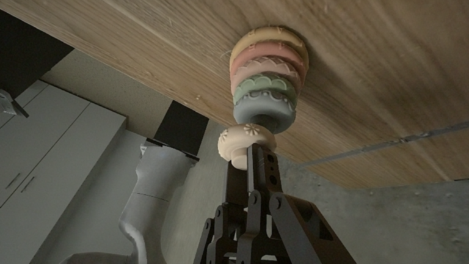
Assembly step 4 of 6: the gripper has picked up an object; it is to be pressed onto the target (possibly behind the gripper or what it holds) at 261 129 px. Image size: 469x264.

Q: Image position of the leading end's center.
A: (246, 138)
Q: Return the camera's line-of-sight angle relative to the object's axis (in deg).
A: 54
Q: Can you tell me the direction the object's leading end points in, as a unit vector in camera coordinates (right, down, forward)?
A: [0.04, -0.78, 0.62]
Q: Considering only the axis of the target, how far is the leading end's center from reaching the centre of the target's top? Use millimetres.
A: 12.1 mm
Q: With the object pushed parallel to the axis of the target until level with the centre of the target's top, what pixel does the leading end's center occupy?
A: (248, 128)
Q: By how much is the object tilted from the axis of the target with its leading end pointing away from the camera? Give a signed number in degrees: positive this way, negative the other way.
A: 7
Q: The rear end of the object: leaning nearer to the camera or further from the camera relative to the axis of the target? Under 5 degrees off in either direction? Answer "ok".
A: Nearer
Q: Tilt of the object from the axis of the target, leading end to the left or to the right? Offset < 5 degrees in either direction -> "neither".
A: Left
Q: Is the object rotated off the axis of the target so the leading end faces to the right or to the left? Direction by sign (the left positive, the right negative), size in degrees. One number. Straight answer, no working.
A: 9
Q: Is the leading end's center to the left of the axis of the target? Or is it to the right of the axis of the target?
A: Left
